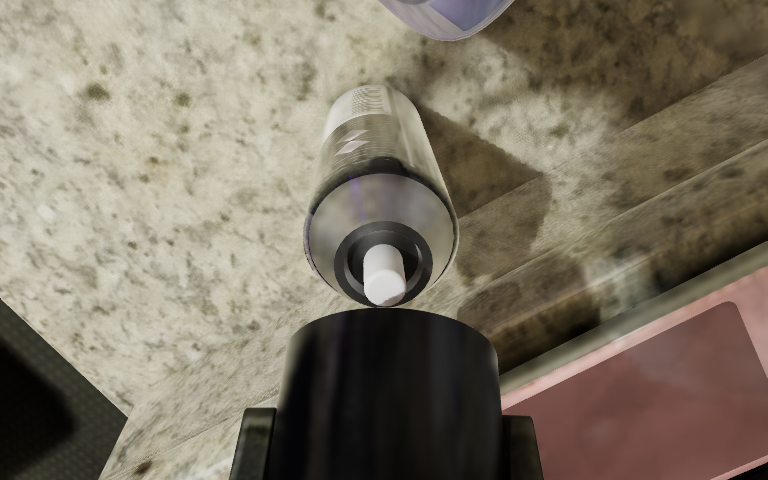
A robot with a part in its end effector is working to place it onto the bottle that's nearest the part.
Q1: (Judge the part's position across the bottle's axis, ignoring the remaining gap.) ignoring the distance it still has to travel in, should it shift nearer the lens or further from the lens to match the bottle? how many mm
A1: nearer the lens, 5.4 mm
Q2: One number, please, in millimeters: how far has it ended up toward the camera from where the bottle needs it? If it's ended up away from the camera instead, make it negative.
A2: -5.4 mm
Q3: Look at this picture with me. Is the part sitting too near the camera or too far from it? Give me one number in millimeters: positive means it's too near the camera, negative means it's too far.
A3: -5.4 mm
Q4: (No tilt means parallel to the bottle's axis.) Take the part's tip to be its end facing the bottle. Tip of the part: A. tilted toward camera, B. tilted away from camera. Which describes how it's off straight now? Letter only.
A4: A
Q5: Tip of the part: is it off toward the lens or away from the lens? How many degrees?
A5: Toward the lens, 25°
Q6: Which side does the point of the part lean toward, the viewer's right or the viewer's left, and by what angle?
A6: The viewer's right, 6°
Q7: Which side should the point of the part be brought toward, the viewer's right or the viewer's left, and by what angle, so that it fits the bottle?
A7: The viewer's left, 6°
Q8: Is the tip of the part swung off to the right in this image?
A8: Yes.
